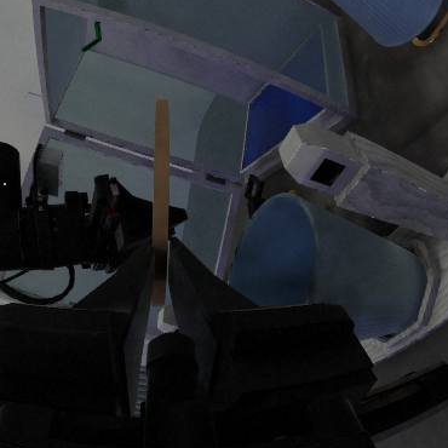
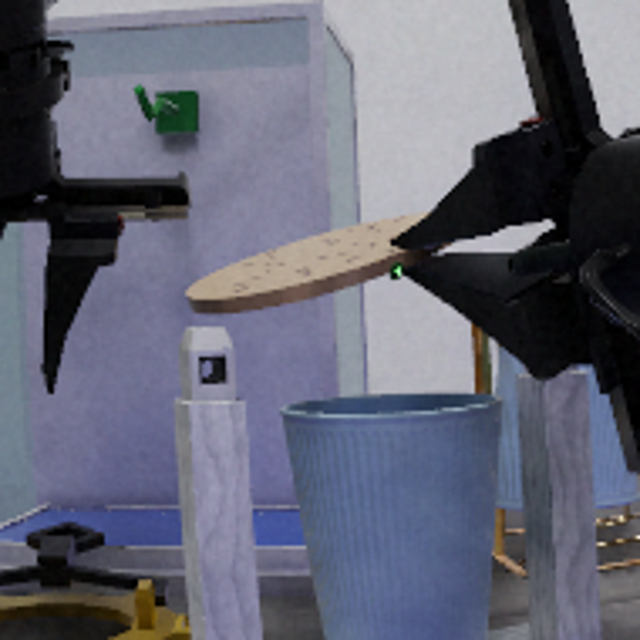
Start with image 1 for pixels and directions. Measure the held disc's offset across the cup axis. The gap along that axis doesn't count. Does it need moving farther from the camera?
No.
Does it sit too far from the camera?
Yes.
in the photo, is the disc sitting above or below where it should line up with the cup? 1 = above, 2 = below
1
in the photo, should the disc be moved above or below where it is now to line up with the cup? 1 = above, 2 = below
2
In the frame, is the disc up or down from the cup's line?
It's up from the line in the frame.
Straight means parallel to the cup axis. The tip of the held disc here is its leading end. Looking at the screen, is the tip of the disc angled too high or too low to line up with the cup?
Too high
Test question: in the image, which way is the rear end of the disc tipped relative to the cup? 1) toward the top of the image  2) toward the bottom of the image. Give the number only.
2
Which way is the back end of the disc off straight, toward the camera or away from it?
Away from the camera, by 9°.
